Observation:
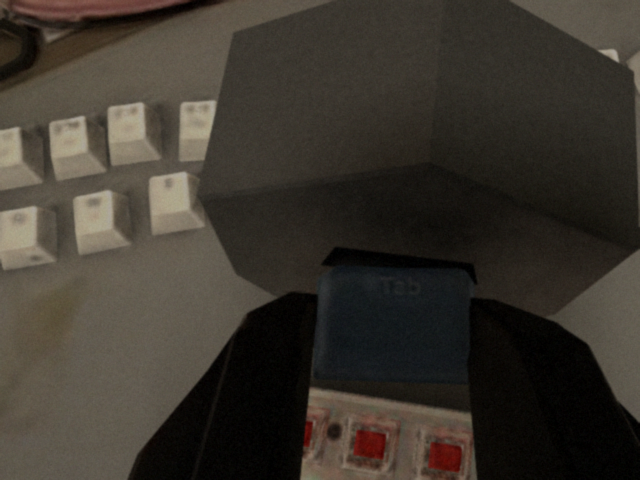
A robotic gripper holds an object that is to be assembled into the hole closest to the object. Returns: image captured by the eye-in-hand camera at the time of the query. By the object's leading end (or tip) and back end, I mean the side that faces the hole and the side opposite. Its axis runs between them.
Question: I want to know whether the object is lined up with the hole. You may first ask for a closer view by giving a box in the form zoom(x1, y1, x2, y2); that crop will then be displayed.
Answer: zoom(250, 90, 630, 470)
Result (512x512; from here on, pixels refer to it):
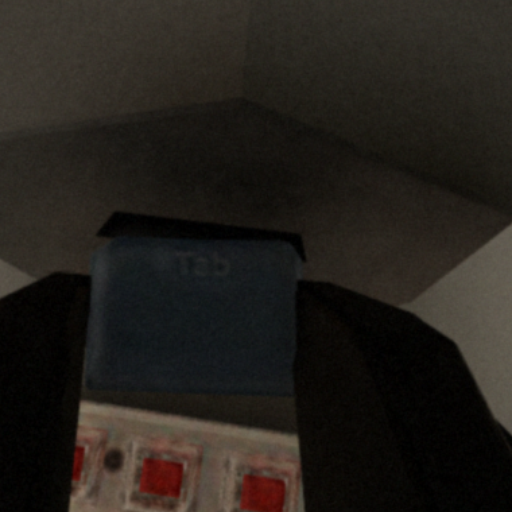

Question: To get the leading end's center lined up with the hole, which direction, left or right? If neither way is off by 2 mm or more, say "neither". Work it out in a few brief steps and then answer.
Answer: Leading end at x=198, y=243, hole at x=203, y=236
Gap along the axis ≈ 3.2 mm
Pushed straight in, it lands at x=201, y=219
Its miss has a component of 3.8 px left
Scale that way ≈ 7.65 px/mm
Offset = 3.8 / 7.65 = 0.5 mm
So: neither

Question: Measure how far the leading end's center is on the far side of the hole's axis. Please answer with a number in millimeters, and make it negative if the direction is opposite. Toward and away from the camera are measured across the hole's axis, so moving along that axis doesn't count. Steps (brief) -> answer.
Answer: Leading end at x=198, y=243, hole at x=203, y=236
Gap along the axis ≈ 3.2 mm
Pushed straight in, it lands at x=201, y=219
Its miss has a component of 16.3 px to the near side
Scale that way ≈ 2.51 px/mm
Offset = 16.3 / 2.51 = 6.5 mm
So: -6.5

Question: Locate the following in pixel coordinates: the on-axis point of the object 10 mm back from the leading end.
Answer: x=199, y=320

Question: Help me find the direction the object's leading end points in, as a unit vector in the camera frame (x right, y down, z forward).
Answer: [0.04, -0.93, 0.36]

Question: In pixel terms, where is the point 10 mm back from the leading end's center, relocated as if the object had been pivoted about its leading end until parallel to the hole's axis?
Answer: x=190, y=320
